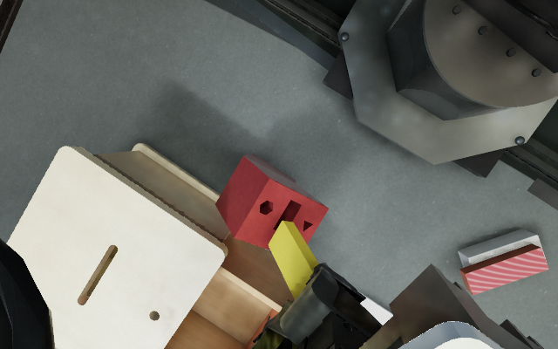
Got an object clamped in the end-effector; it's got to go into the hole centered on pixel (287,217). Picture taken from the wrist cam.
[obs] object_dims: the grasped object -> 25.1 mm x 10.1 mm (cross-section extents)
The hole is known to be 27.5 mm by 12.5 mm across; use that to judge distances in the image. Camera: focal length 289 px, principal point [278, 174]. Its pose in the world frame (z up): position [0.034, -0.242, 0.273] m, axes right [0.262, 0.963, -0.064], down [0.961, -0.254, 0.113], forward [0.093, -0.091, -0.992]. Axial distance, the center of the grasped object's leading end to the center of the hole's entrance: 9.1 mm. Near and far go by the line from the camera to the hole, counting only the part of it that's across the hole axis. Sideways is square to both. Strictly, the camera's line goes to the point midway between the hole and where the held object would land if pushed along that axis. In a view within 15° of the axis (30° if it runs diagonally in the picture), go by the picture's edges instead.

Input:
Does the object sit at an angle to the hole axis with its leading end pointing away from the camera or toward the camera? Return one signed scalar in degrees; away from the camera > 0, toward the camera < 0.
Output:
-9
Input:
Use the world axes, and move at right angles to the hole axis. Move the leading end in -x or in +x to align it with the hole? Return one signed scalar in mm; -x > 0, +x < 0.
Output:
+4.4
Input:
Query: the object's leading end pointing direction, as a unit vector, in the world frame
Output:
[-0.54, -0.30, -0.79]
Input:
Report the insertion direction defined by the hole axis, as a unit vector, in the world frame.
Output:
[-0.35, -0.40, -0.85]
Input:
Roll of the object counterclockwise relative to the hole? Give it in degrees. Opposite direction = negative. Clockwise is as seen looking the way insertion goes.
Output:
+11
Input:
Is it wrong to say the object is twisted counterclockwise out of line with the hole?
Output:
No
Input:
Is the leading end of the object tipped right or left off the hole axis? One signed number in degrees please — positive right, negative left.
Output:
+9
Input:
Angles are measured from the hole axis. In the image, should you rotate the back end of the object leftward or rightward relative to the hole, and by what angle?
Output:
Rightward, 9°
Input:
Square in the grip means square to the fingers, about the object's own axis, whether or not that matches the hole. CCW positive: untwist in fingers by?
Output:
-11°
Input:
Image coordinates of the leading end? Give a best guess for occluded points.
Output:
[280, 232]
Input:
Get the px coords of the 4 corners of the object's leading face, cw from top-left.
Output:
[282, 219], [292, 221], [277, 245], [267, 244]
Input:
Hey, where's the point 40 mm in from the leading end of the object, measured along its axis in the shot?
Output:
[303, 274]
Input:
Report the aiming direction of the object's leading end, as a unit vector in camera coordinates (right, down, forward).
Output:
[-0.38, -0.53, 0.76]
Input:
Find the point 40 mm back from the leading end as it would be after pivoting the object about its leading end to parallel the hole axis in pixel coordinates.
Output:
[306, 263]
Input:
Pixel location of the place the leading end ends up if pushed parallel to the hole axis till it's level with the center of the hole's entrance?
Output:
[275, 227]
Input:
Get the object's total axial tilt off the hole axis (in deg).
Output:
13°
